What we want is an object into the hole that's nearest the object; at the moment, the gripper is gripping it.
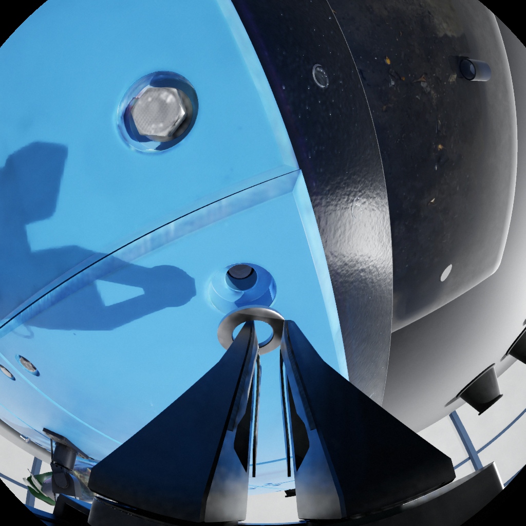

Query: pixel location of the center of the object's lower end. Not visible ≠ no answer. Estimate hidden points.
[252, 331]

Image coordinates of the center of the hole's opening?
[242, 292]

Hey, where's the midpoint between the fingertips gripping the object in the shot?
[268, 333]

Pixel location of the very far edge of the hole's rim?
[245, 317]

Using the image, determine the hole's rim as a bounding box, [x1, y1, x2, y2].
[208, 263, 276, 317]

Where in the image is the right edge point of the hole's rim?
[276, 288]

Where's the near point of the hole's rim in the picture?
[239, 263]

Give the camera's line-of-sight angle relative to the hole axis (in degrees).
37

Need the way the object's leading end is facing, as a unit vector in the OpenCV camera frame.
[-0.13, -0.48, 0.87]

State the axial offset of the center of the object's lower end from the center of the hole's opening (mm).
41

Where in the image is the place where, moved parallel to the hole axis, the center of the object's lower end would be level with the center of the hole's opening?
[245, 279]

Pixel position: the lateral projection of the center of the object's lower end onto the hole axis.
[248, 345]

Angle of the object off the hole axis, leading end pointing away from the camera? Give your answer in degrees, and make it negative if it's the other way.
1

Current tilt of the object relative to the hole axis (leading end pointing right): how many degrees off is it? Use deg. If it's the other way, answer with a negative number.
0

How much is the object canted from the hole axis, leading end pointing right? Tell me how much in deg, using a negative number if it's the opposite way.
0

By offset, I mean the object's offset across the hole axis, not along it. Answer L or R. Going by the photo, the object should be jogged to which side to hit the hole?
L

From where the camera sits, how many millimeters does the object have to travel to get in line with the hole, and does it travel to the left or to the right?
3 mm, to the left

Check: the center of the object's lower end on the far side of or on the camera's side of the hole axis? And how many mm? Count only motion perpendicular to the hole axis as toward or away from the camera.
9 mm to the camera's side

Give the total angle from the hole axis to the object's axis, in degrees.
1
